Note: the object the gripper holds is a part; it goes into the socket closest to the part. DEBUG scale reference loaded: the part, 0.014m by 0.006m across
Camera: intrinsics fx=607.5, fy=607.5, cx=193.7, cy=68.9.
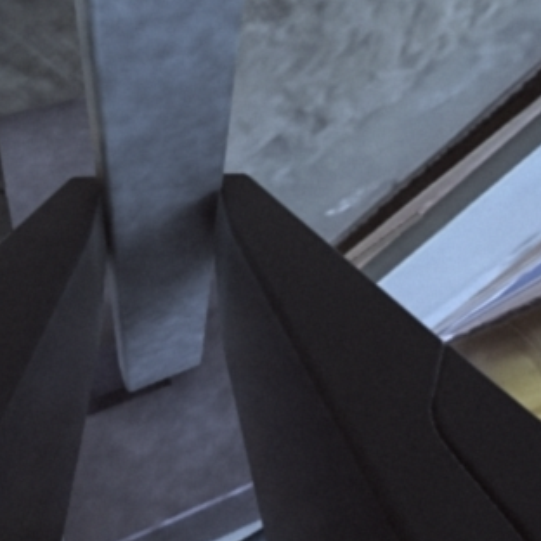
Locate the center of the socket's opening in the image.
(125, 369)
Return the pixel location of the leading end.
(160, 363)
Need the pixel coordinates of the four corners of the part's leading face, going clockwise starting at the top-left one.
(117, 361), (190, 333), (202, 365), (127, 395)
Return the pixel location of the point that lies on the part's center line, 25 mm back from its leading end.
(160, 299)
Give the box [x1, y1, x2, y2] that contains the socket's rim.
[69, 325, 183, 418]
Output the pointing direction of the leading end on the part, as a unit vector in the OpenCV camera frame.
[-0.04, 0.72, 0.69]
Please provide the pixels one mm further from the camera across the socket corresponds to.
5.7
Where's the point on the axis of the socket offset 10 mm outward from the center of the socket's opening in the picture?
(121, 346)
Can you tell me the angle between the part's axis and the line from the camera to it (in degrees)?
20
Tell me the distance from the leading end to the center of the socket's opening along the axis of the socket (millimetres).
2
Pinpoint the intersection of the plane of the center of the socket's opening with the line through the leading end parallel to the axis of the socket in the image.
(160, 368)
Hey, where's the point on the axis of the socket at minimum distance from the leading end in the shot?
(124, 364)
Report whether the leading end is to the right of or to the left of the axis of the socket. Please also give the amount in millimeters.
6 mm right
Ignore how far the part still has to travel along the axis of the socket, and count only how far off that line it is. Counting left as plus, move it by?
6 mm
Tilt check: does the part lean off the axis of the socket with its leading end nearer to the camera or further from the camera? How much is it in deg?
1 degree further
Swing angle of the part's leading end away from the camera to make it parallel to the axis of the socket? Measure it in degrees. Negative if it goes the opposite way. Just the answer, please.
-1
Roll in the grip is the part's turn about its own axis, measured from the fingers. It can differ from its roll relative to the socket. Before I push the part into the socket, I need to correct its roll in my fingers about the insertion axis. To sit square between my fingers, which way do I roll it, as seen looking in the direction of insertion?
Clockwise
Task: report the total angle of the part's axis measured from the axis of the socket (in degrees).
2
